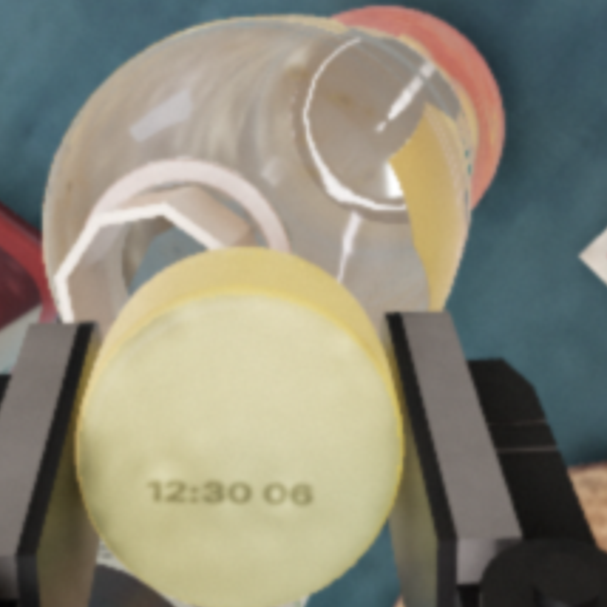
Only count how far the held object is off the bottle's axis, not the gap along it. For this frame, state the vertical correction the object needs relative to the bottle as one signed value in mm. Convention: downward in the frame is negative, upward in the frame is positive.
+2.1 mm

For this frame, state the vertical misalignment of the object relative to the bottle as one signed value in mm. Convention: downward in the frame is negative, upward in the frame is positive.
-2.1 mm

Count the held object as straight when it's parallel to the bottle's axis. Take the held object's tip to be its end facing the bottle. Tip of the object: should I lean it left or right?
Right.

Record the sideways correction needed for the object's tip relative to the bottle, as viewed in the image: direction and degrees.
Right, 14°

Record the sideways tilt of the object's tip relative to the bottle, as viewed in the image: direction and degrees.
Left, 14°

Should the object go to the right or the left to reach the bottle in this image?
The left

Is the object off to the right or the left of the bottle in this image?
The right
